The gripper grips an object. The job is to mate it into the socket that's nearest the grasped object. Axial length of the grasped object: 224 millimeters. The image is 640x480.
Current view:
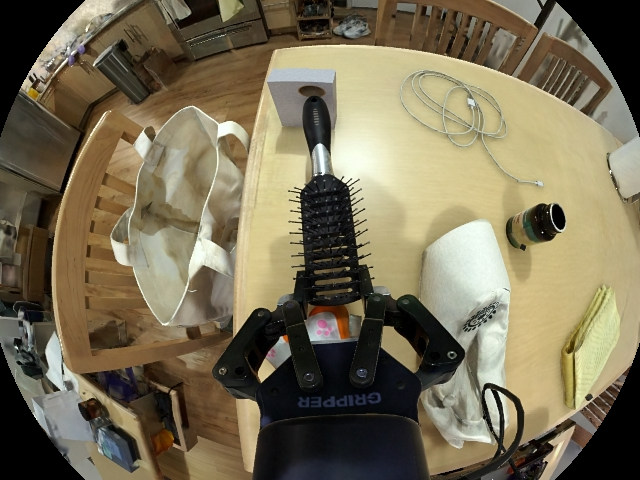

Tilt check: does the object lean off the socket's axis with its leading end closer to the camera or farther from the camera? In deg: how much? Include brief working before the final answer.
Leading end at (313, 96)
50 mm back along its center line: (317, 128)
If it were straight, that would be at (304, 128)
The difference has a component of 2.2 px closer to the camera
At about 0.55 px/mm, that's 2.2 / 0.55 = 4.0 mm
Its rear end leans asin(4.0 / 50) = 5° that way, so its leading end points farther from the camera
=> farther, 5 deg
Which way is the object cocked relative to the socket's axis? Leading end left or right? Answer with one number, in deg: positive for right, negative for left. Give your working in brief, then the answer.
Leading end at (313, 96)
50 mm back along its center line: (317, 128)
If it were straight, that would be at (304, 128)
The difference has a component of 12.5 px right
At about 0.96 px/mm, that's 12.5 / 0.96 = 13.0 mm
Its rear end leans asin(13.0 / 50) = 15° that way, so its leading end points left
=> -15
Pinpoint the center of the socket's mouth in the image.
(311, 91)
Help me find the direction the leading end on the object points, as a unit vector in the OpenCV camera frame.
[-0.11, -0.98, 0.19]
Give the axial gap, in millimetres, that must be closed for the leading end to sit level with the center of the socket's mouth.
3.8 mm
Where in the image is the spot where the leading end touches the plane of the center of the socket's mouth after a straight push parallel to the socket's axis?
(314, 94)
